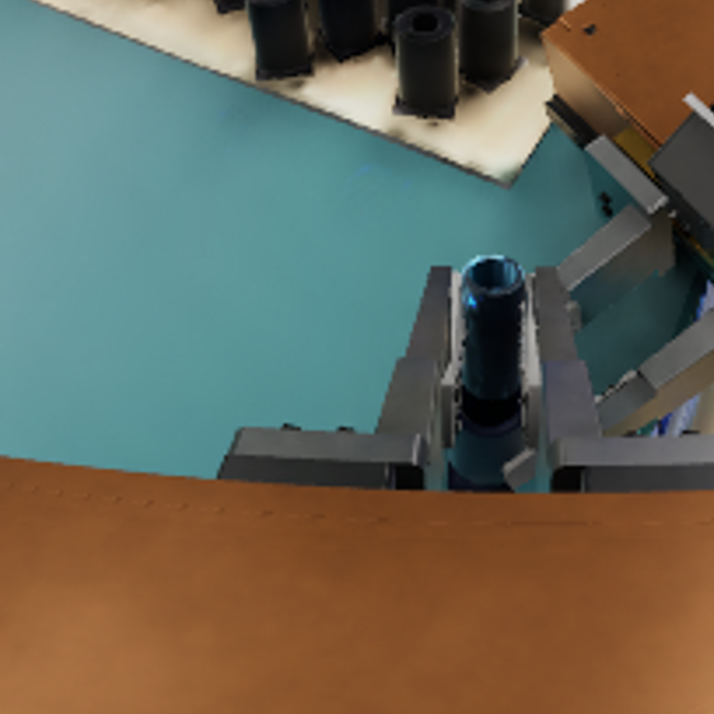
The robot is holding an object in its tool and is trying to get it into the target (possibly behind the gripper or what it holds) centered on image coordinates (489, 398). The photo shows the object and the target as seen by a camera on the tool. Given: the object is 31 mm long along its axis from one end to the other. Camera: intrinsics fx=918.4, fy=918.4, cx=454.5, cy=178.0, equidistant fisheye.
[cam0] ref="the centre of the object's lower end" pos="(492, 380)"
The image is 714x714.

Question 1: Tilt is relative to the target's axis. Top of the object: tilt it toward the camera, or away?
Toward
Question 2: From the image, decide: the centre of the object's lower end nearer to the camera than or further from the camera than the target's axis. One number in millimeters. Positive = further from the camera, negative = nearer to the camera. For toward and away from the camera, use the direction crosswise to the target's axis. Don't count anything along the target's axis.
0.1
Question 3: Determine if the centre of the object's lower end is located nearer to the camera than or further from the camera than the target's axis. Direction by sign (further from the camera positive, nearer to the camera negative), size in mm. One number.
0.1
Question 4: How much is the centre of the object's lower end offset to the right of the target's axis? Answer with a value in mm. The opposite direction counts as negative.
0.5
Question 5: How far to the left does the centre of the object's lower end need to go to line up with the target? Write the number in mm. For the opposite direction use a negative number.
0.5
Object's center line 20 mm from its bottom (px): (492, 314)
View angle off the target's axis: 27°
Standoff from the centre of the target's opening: 8.8 mm
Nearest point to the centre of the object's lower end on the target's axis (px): (490, 380)
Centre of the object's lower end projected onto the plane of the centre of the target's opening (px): (491, 398)
